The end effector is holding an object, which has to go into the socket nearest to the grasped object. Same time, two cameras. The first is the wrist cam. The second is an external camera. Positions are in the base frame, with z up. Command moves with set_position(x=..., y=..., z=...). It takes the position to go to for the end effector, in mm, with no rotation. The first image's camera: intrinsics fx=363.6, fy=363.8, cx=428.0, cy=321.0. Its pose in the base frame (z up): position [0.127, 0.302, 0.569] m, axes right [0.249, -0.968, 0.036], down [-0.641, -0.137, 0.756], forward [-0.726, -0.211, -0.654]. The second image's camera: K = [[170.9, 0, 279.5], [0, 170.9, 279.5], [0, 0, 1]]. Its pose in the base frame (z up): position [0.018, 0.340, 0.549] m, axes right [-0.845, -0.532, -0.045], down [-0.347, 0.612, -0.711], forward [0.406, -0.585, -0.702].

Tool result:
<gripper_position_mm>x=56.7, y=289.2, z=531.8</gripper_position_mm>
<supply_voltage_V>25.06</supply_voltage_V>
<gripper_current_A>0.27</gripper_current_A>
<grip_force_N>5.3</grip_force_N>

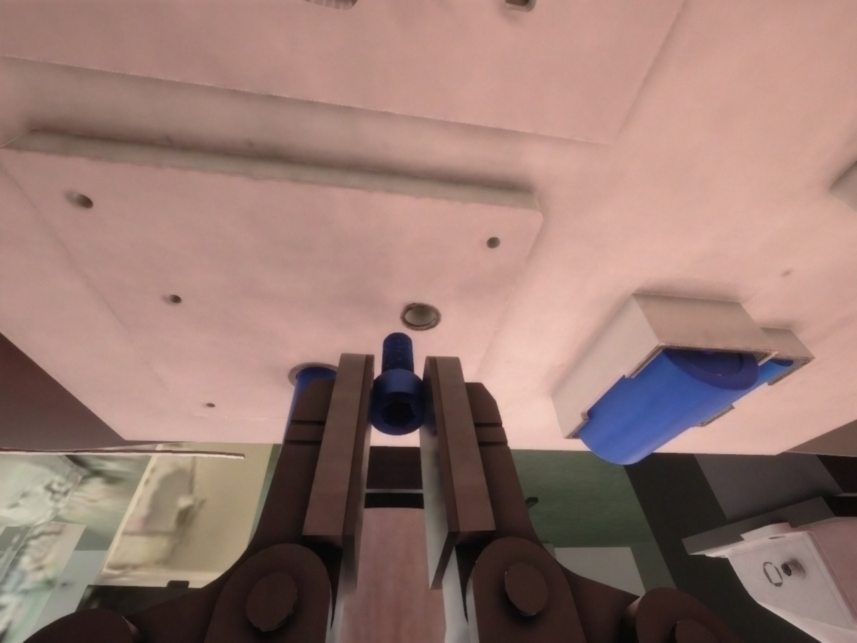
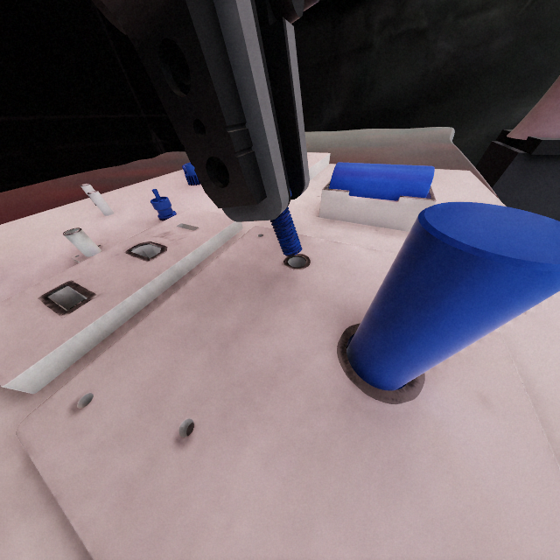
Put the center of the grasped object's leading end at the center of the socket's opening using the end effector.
set_position(x=57.8, y=282.9, z=521.7)

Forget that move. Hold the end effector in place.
set_position(x=56.7, y=289.2, z=531.8)
